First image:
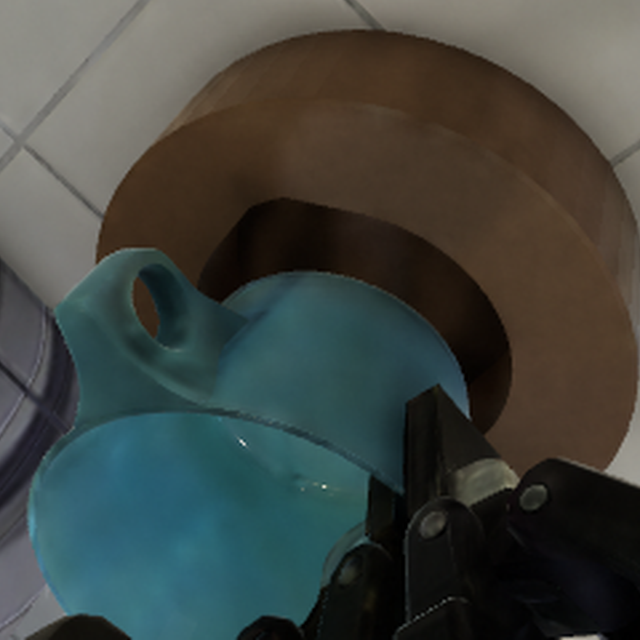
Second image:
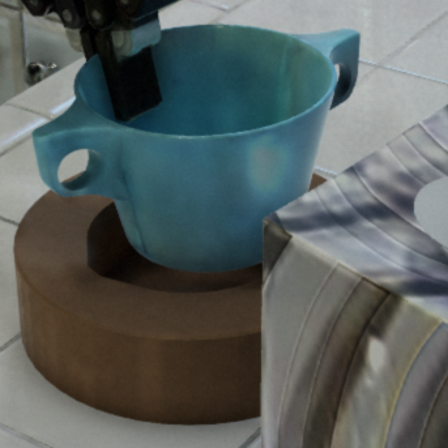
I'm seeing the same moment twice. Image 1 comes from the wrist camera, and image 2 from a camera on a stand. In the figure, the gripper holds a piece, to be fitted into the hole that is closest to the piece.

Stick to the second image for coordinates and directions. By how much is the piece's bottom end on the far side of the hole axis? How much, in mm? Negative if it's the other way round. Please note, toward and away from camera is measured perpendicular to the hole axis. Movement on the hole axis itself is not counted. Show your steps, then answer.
The second image: leading end at [211, 228], hole at [191, 234]
The first image: leading end at [334, 377], hole at [346, 347]
Let g be the gap along the axis, d the offset away from the second image's camera, and s the offset to the right in the second image
s ≈ 7.9 mm
In the second image it looks 1.9 mm out along the axis: 0.85 g + 0.53 d = 1.9
In the first image it looks 0.2 mm across the axis (right is positive): 0.98 d + 0.18 s = 0.2
Solving: g = 3.0 mm, d = -1.2 mm
Answer: -1.2

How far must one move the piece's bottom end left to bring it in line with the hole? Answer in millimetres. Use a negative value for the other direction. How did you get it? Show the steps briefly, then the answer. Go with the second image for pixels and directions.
Leading end at [211, 228], hole at [191, 234]
Gap along the axis ≈ 3.0 mm
Pushed straight in, it lands at [211, 235]
Its miss has a component of 20.3 px right
Scale that way ≈ 2.56 px/mm
Offset = 20.3 / 2.56 = 7.9 mm
Answer: 7.9

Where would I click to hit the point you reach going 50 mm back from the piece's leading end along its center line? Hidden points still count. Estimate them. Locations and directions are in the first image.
[270, 533]

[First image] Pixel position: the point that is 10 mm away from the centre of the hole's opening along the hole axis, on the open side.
[335, 374]

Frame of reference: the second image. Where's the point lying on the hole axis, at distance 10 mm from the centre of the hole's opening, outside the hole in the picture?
[191, 212]

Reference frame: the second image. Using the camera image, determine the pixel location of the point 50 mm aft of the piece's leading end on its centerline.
[207, 114]

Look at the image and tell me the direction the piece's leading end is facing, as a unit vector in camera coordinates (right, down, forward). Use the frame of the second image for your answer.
[0.05, 0.89, 0.44]

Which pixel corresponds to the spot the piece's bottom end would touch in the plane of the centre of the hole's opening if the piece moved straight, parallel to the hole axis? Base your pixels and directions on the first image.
[338, 368]

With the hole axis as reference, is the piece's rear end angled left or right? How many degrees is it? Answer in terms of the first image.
0°

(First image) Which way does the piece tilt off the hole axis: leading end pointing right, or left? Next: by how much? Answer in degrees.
0°
